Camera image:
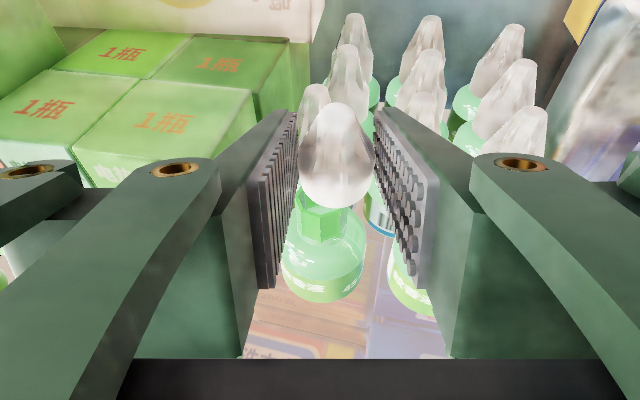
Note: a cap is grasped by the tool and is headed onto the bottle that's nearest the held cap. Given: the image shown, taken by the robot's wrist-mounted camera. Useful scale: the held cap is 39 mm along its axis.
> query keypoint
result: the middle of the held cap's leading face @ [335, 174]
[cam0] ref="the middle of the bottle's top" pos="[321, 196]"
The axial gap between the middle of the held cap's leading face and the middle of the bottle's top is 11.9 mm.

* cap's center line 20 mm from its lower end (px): [336, 149]
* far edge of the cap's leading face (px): [335, 141]
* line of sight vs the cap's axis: 23°
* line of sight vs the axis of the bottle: 43°
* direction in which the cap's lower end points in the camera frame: [0.04, 0.33, 0.94]
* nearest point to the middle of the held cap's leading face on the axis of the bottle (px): [321, 175]
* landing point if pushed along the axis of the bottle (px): [335, 195]
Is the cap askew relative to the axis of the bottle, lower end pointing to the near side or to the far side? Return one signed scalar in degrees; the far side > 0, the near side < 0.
+23
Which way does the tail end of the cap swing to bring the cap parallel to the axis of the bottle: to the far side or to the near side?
far side
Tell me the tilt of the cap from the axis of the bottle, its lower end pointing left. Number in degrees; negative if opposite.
-1
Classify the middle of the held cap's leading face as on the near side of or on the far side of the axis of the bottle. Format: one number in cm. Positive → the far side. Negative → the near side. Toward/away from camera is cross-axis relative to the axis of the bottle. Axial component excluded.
+0.06
